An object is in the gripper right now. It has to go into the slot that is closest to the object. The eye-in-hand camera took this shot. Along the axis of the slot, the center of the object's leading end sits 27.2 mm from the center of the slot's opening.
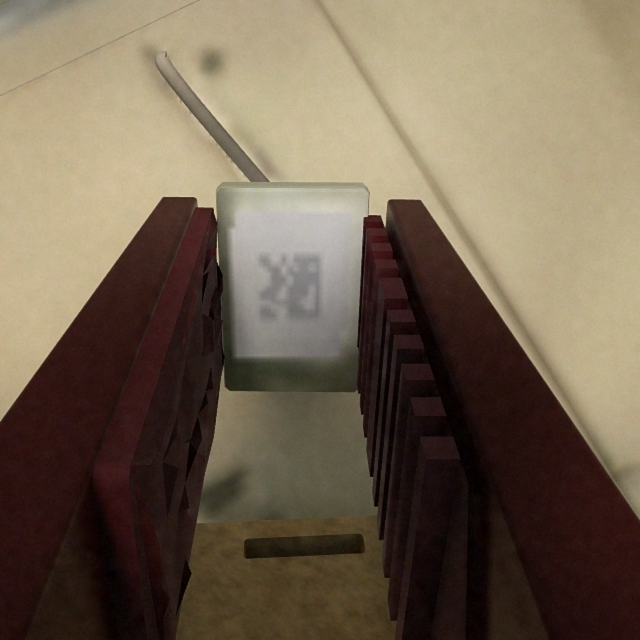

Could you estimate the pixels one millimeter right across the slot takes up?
6.9
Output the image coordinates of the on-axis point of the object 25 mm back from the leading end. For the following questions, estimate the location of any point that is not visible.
(293, 191)
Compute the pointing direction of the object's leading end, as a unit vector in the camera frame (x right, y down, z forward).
[-0.02, 0.91, 0.42]
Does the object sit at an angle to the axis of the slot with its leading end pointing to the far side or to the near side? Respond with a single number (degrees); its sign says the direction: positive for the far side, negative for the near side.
-4
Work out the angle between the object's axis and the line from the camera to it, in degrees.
59 deg
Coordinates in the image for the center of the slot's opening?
(304, 545)
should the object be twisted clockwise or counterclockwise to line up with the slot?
counterclockwise
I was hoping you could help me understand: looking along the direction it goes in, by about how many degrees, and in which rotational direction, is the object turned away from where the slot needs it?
2° clockwise
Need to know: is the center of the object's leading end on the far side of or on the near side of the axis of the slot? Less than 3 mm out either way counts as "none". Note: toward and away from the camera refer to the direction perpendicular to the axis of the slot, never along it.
none
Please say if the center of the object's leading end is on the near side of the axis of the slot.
no
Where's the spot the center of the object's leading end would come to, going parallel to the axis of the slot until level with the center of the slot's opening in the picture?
(292, 541)
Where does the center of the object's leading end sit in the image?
(292, 388)
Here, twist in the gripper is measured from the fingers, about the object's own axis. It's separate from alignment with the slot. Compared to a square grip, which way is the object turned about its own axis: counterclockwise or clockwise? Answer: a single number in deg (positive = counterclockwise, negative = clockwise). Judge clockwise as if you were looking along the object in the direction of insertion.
+1
